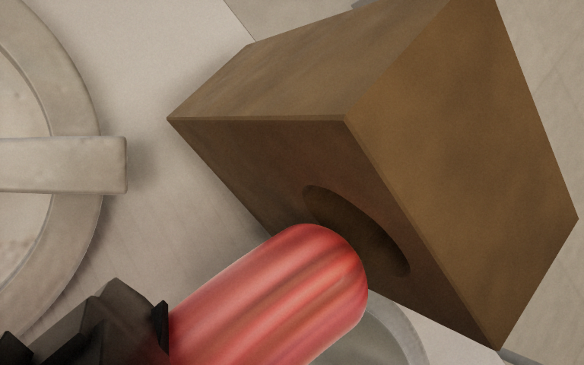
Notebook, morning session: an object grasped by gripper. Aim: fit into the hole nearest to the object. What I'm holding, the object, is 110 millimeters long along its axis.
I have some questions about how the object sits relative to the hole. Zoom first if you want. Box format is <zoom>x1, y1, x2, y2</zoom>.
<zoom>230, 65, 530, 365</zoom>
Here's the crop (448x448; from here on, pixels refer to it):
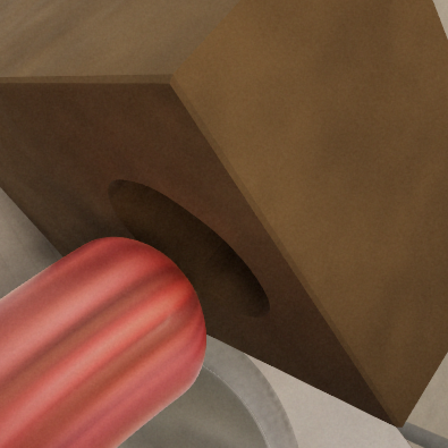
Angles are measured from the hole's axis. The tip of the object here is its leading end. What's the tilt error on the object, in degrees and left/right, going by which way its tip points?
4° right
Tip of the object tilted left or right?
Right
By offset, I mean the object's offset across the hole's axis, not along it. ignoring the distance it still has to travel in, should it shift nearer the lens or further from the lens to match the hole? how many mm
nearer the lens, 1.6 mm
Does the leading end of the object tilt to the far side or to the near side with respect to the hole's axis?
far side
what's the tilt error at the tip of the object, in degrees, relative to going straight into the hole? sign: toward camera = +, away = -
-3°
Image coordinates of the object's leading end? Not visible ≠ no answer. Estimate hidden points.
(169, 266)
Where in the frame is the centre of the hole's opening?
(184, 249)
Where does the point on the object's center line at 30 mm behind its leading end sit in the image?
(31, 413)
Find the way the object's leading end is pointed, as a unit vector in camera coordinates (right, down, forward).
[0.69, -0.65, 0.33]
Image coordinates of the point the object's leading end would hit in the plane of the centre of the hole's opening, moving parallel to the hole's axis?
(181, 251)
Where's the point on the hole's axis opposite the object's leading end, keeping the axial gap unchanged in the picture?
(172, 264)
